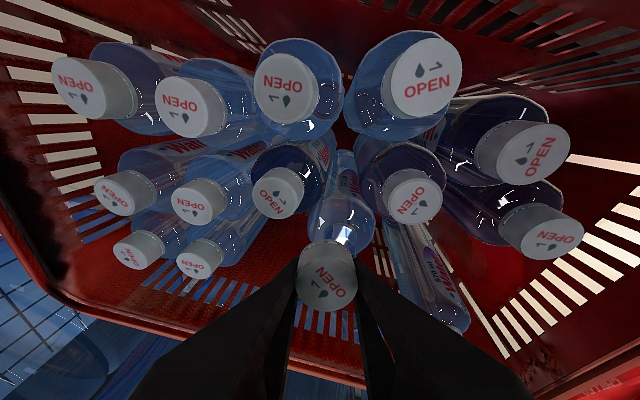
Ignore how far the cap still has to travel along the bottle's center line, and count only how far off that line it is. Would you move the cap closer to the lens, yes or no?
No
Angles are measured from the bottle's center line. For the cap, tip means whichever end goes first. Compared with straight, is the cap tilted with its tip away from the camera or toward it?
It's tilted with its tip away from the camera.
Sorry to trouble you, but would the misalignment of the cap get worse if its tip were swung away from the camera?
Yes
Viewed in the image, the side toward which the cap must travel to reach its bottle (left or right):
Right
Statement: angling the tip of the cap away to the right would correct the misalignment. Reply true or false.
true
